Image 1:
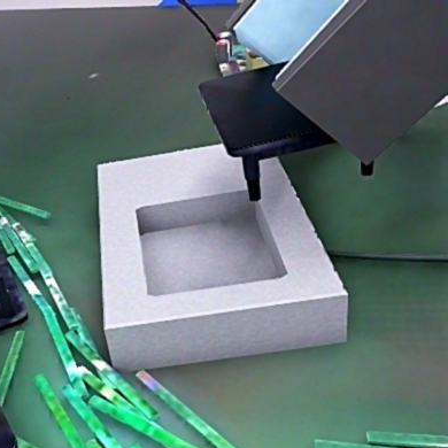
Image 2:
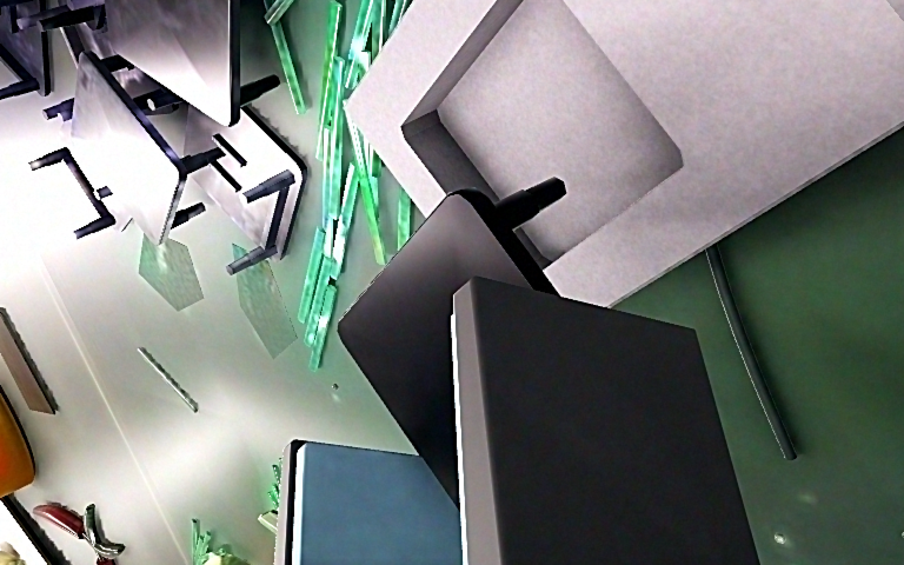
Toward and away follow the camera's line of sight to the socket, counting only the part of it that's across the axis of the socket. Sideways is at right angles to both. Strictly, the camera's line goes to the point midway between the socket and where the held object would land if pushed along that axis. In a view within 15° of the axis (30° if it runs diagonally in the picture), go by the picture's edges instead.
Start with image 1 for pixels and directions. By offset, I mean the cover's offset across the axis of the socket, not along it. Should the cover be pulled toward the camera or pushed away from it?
pulled
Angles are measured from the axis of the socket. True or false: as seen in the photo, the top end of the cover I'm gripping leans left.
True
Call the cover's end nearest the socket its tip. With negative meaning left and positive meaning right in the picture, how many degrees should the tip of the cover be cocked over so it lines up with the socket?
-3°
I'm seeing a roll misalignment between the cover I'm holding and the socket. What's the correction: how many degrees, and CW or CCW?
2° CW
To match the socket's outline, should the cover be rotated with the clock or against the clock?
with
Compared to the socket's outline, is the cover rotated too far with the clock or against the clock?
against
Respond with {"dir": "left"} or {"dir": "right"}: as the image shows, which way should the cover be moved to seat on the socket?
{"dir": "left"}
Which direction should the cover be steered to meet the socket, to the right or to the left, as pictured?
It should be steered to the left.
